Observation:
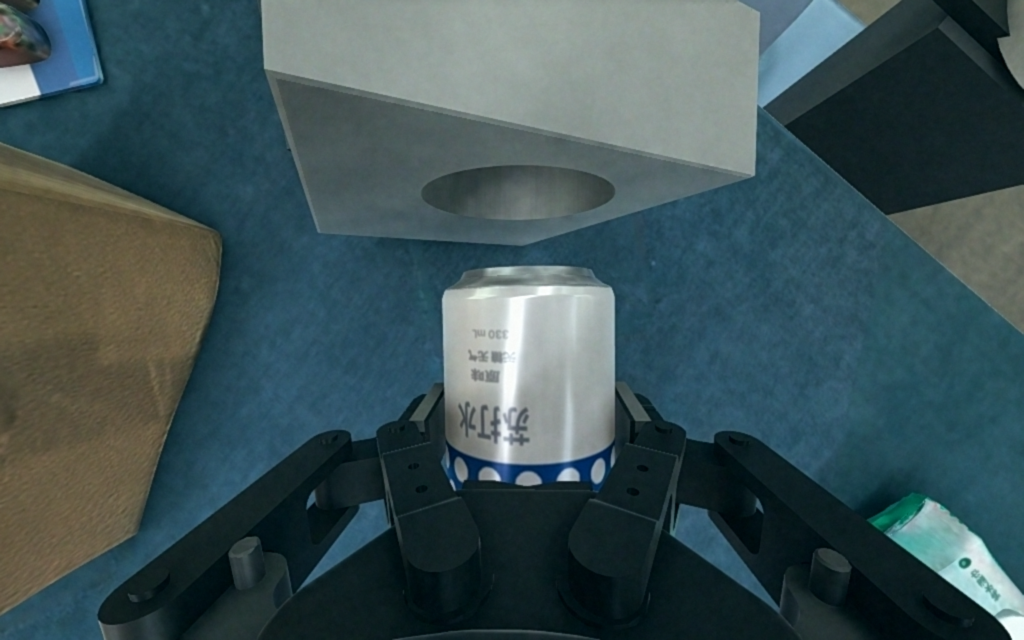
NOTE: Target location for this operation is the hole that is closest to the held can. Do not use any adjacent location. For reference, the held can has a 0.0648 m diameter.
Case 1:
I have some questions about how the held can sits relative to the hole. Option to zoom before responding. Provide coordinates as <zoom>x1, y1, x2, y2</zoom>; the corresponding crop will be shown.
<zoom>330, 180, 760, 610</zoom>
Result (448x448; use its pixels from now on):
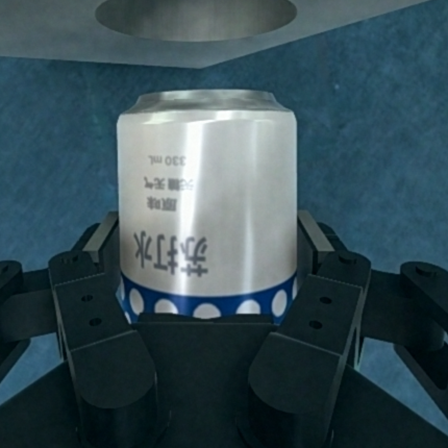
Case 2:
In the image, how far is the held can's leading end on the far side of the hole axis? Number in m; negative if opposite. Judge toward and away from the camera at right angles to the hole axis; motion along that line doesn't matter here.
+0.0083
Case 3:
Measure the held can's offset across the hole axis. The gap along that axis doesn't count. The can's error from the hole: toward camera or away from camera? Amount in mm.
Away from camera, 8.3 mm.
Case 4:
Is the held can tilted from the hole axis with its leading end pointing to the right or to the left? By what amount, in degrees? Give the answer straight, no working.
0 degrees
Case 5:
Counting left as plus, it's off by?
-3.4 mm
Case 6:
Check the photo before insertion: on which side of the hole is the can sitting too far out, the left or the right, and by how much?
The right, 3.4 mm
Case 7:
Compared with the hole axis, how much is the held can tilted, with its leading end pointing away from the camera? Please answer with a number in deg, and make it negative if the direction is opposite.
+1
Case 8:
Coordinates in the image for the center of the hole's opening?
[195, 20]
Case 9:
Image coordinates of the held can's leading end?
[205, 95]
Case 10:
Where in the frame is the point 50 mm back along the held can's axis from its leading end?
[207, 229]
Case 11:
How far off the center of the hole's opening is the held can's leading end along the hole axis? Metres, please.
0.0253 m
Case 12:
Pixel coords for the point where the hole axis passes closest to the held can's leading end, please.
[195, 93]
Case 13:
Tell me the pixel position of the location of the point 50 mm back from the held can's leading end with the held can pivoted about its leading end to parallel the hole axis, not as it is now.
[205, 228]
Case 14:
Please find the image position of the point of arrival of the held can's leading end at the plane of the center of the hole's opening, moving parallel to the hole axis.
[205, 26]
